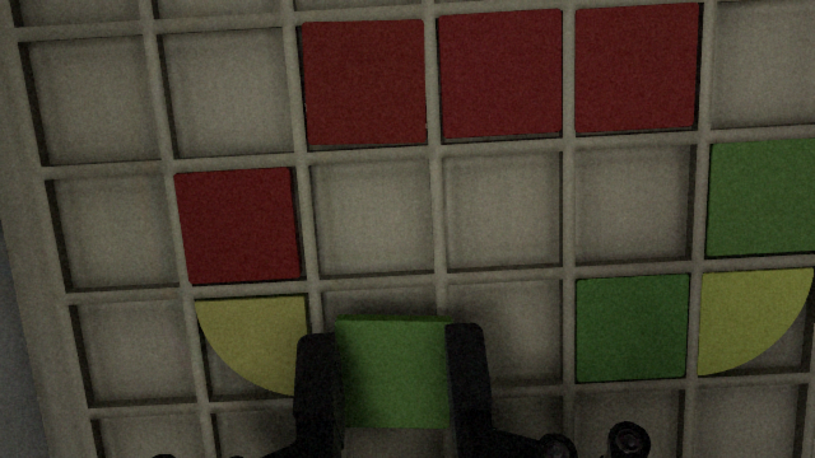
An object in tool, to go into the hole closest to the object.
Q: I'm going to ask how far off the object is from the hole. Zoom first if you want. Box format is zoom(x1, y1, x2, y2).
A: zoom(250, 168, 540, 458)
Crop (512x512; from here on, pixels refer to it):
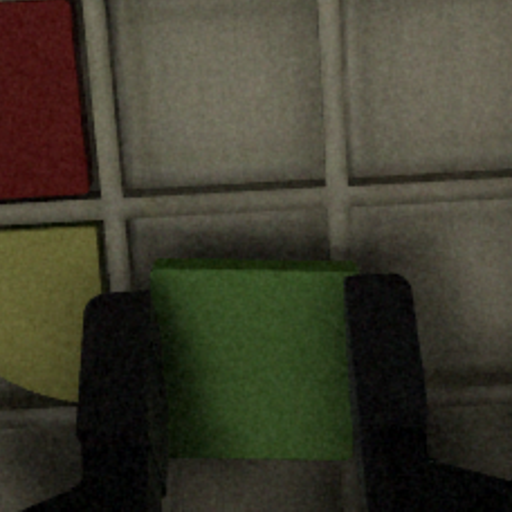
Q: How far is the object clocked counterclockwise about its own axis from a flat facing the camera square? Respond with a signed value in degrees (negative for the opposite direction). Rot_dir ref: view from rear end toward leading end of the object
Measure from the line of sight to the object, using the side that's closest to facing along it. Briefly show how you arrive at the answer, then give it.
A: Across its leading end, its midline runs from [152, 352] to [354, 355]
Square to the camera, that would run from [152, 352] to [354, 355]
So it's rolled about 0°
Answer: 0
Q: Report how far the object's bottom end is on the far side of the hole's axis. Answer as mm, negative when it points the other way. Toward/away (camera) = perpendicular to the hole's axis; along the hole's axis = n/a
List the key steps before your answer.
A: Leading end at [253, 354], hole at [232, 307]
Gap along the axis ≈ 7.4 mm
Pushed straight in, it lands at [254, 329]
Its miss has a component of 20.2 px farther from the camera
Scale that way ≈ 6.94 px/mm
Offset = 20.2 / 6.94 = 2.9 mm
Answer: 2.9
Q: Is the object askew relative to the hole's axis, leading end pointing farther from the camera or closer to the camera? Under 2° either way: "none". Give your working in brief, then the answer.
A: If it were straight, the object would be seen about 26° from end-on
It's seen about 26° from end-on
Its rear end leans 26 - 26 = 0°
Answer: none
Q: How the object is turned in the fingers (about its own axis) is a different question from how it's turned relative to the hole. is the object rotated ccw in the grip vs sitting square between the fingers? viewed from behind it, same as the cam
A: no
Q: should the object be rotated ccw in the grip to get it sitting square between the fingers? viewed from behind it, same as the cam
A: yes
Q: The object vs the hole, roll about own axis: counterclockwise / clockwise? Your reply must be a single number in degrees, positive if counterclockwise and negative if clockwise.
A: -5
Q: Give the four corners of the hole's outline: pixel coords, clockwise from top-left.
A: [123, 218], [328, 207], [337, 394], [141, 404]
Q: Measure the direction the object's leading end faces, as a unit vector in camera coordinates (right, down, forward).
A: [-0.01, -0.24, 0.97]
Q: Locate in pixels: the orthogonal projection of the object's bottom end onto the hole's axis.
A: [230, 331]
